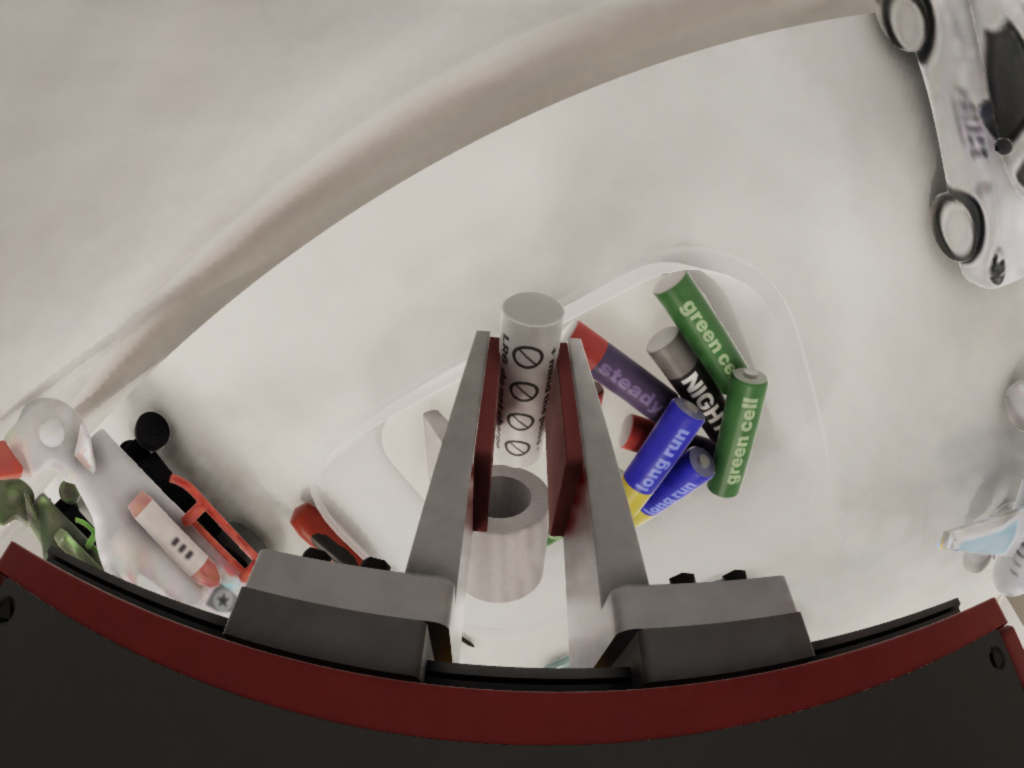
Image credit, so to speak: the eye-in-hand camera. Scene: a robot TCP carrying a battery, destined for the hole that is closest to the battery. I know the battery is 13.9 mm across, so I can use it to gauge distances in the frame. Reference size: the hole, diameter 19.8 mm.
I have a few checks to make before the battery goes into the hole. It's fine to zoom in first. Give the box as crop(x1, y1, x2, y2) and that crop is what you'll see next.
crop(300, 260, 580, 540)
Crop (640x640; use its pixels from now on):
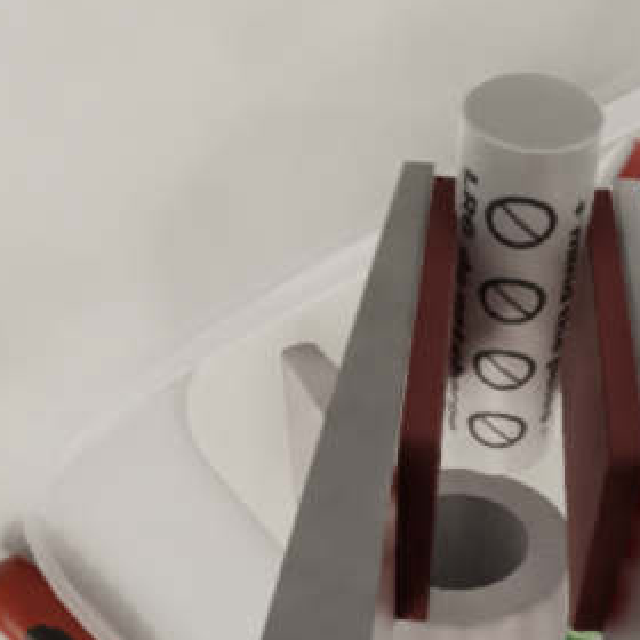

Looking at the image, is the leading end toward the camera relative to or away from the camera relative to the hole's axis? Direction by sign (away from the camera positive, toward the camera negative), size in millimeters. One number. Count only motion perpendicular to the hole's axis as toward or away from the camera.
0

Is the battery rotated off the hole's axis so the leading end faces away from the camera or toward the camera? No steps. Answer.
Away

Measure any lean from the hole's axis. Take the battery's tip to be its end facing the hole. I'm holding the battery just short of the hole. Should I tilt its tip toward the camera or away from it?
Toward the camera.

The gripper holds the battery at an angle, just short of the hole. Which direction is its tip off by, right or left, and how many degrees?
Left, 2 degrees
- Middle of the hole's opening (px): (456, 539)
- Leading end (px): (495, 443)
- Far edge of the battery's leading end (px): (496, 405)
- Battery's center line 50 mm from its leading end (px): (533, 107)
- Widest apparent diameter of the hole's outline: 146 px
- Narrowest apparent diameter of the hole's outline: 96 px
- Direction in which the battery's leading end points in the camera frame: [-0.07, 0.74, 0.67]
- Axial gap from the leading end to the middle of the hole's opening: 16 mm
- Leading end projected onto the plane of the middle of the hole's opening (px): (490, 538)
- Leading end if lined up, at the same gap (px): (458, 443)
